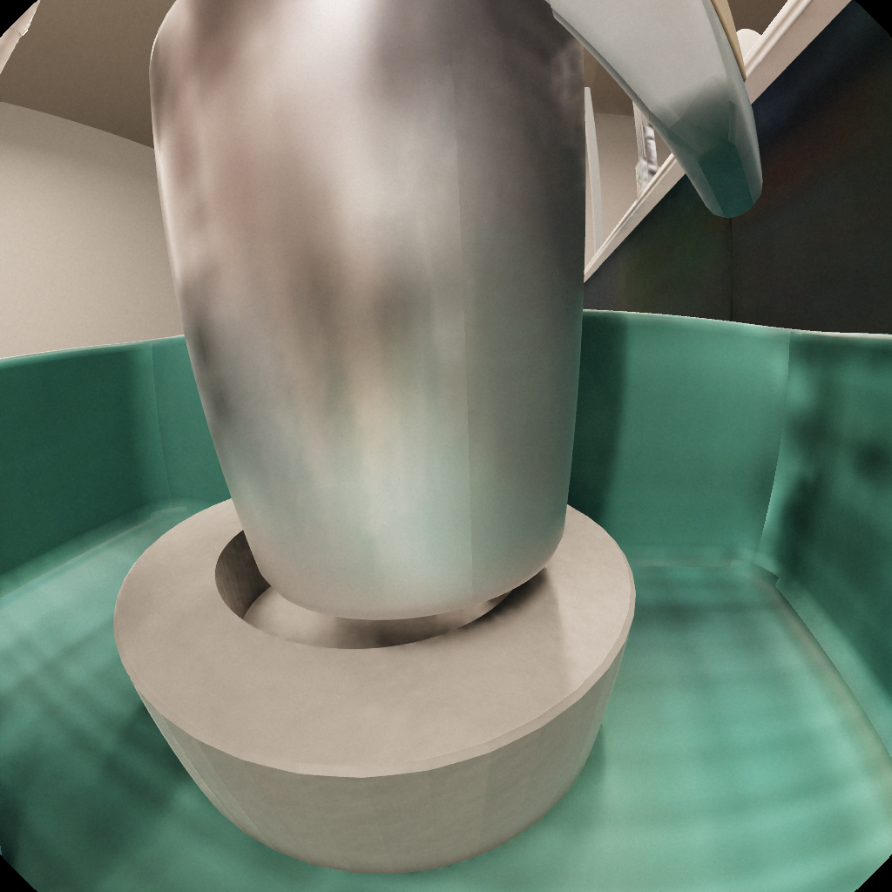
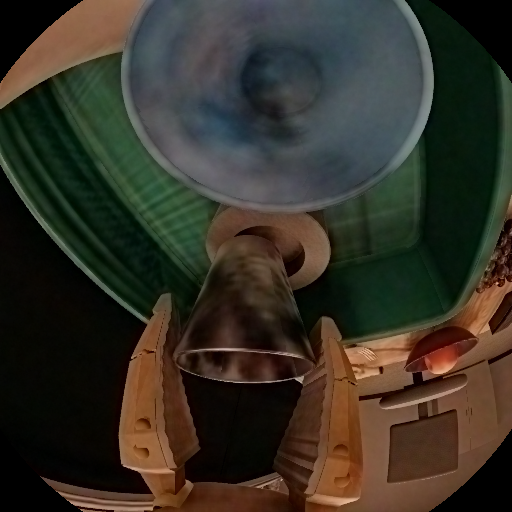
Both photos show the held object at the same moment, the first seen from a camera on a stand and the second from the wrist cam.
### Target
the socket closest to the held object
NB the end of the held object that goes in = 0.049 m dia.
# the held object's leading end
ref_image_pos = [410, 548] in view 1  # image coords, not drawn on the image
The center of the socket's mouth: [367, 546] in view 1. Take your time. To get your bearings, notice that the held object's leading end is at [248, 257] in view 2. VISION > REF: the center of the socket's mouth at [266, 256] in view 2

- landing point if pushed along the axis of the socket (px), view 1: [412, 572]
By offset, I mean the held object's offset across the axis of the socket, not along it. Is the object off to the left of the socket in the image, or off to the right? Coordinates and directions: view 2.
It's off to the left.
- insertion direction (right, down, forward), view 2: [0.14, -0.71, 0.69]
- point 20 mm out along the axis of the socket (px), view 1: [359, 434]
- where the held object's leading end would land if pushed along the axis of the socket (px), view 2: [249, 253]
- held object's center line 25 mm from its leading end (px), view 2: [247, 287]
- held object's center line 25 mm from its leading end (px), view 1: [390, 379]
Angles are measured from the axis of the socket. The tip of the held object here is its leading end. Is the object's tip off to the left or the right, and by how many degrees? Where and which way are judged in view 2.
The left, 7°
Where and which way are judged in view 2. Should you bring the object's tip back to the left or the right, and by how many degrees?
The right, 7°
